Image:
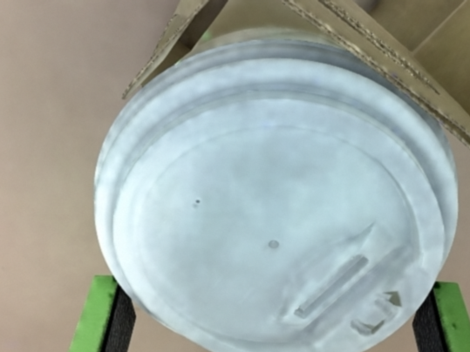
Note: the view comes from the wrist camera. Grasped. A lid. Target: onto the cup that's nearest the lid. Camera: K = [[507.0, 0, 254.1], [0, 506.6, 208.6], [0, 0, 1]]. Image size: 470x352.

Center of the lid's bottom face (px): (273, 219)
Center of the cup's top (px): (271, 163)
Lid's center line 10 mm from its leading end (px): (273, 243)
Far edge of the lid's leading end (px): (276, 340)
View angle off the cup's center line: 29°
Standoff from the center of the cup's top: 44.4 mm
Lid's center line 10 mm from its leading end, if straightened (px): (273, 243)
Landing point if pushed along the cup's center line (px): (271, 142)
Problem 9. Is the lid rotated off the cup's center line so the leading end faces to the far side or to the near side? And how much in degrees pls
0°
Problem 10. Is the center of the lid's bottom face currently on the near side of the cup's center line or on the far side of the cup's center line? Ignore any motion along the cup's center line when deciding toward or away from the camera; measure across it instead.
Near side
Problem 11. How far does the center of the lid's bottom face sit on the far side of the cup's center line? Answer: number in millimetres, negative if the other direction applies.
-7.7
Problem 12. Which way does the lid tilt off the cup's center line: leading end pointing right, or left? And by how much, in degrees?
1° right
